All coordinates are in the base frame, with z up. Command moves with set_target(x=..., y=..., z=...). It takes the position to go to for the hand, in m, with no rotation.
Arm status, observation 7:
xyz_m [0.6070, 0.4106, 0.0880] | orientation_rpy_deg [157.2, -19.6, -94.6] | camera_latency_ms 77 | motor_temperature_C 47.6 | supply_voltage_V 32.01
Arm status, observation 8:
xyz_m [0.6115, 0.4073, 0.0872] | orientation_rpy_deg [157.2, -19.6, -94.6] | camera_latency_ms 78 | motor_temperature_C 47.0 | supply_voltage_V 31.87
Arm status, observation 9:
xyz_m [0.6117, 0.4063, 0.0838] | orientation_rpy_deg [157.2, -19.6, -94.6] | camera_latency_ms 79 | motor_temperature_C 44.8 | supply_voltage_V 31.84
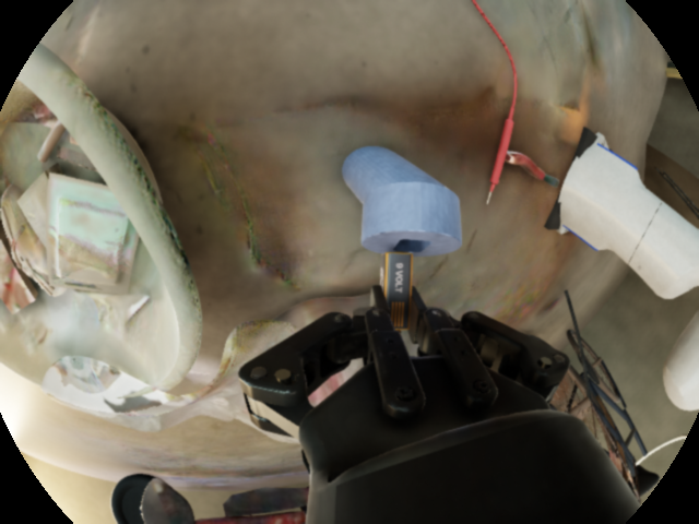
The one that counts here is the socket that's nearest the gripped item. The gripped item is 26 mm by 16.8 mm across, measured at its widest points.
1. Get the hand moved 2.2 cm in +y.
set_target(x=0.6117, y=0.4283, z=0.0838)
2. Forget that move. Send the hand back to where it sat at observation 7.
set_target(x=0.6070, y=0.4106, z=0.0880)
